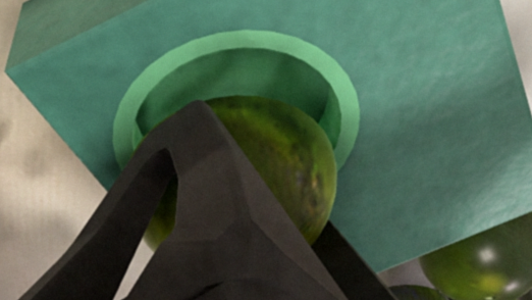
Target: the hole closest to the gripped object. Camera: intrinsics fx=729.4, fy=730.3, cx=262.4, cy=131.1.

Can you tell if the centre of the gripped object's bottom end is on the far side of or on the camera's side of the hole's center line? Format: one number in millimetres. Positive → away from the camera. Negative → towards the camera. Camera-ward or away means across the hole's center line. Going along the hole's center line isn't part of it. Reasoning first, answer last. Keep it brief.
Leading end at [231, 179], hole at [238, 135]
Gap along the axis ≈ 7.4 mm
Pushed straight in, it lands at [228, 157]
Its miss has a component of 20.3 px away from the camera
Scale that way ≈ 3.43 px/mm
Offset = 20.3 / 3.43 = 5.9 mm
Final answer: 5.9

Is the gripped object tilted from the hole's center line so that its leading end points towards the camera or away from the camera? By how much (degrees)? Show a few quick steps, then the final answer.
If it were straight, the gripped object would be seen about 42° from end-on
It's seen about 41° from end-on
Its rear end leans 42 - 41 = 1° towards the camera, so its leading end points away from the camera
Final answer: 1° away

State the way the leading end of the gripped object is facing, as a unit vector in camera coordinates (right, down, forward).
[-0.13, -0.59, 0.79]

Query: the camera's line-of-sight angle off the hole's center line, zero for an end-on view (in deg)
38
